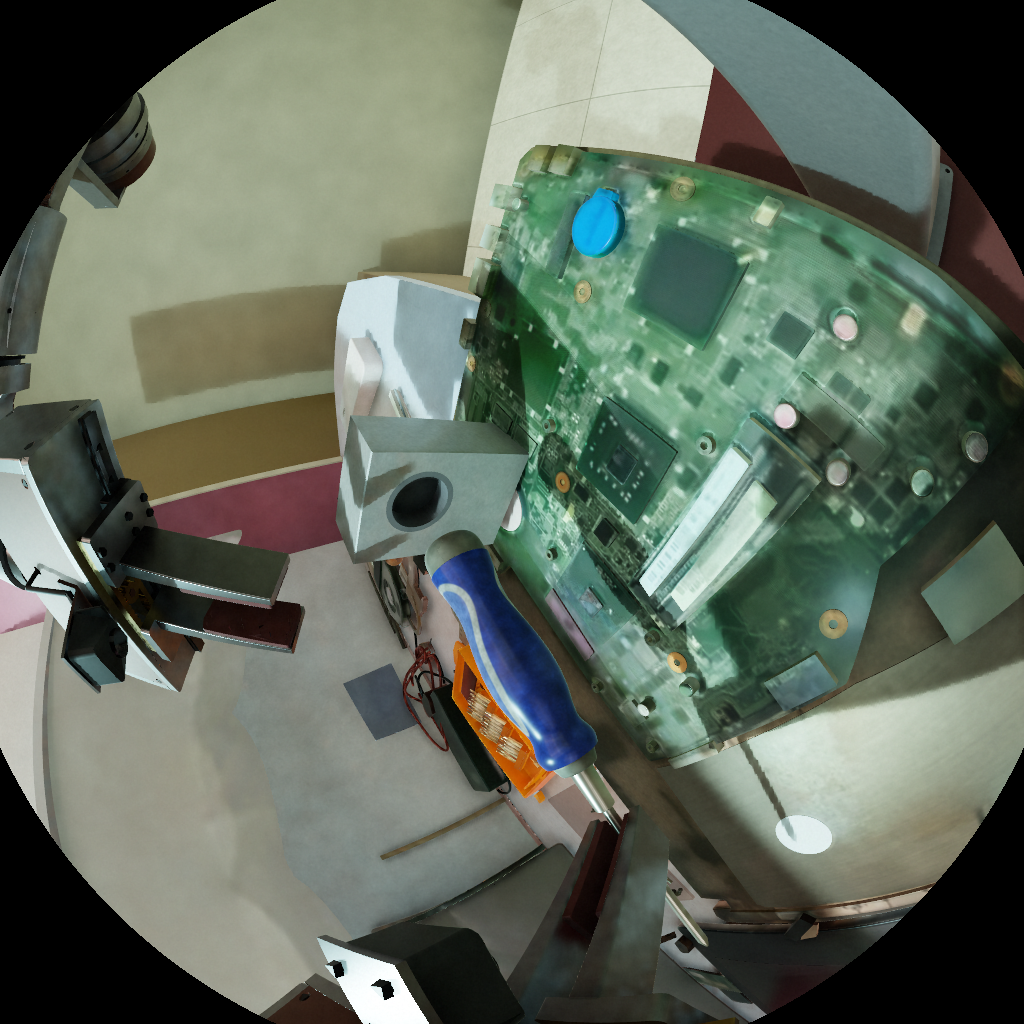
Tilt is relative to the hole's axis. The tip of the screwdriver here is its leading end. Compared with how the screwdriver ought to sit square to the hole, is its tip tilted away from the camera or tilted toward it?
Toward it

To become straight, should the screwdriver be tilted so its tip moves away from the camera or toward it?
It should be tilted so its tip moves away from the camera.

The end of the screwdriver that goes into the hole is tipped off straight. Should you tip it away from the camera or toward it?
away
